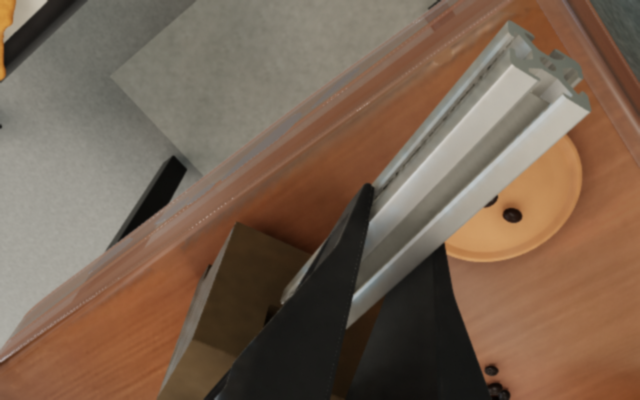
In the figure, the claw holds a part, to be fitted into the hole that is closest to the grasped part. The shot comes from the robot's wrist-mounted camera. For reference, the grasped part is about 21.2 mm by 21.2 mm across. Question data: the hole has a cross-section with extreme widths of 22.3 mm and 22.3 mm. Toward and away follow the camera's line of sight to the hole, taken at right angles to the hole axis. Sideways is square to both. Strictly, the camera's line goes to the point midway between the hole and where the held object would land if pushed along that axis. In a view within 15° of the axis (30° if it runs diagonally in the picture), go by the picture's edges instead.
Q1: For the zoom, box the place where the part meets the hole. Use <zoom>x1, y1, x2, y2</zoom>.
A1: <zoom>190, 150, 440, 400</zoom>
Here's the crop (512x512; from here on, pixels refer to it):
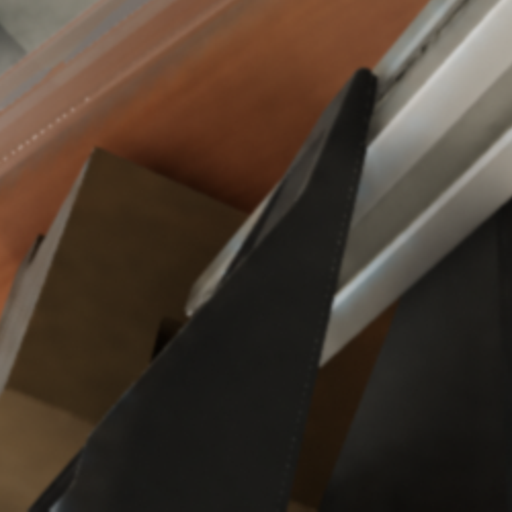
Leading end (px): (228, 348)
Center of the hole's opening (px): (203, 380)
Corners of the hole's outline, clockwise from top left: (162, 314), (261, 356), (246, 451), (138, 407)
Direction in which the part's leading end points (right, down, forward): [-0.43, 0.58, 0.69]
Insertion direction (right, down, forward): [-0.44, 0.67, 0.60]
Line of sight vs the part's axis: 35.6 degrees
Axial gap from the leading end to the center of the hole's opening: 8.3 mm
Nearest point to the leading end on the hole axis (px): (221, 358)
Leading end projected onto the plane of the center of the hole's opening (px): (210, 371)
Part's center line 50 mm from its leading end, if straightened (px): (358, 185)
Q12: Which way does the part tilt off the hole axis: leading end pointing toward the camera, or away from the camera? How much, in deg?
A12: Away, 6.4 degrees
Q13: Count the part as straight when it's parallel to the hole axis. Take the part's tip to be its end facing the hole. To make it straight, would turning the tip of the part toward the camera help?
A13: Yes
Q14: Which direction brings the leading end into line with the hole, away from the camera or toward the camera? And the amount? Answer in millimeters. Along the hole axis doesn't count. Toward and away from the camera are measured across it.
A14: Toward, 3.1 mm
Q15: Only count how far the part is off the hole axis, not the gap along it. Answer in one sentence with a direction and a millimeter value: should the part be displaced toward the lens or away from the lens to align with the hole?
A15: It should be displaced 3.1 mm toward the lens.
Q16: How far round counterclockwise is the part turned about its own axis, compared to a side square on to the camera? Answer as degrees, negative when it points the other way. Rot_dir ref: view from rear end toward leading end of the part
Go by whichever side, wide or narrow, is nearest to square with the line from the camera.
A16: 23.6
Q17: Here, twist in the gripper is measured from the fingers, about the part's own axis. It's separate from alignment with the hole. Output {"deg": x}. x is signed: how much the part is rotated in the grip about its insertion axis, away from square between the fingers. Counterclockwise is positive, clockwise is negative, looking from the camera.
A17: {"deg": -2.8}
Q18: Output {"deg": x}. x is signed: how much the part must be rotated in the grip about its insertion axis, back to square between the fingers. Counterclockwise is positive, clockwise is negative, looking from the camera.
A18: {"deg": 2.8}
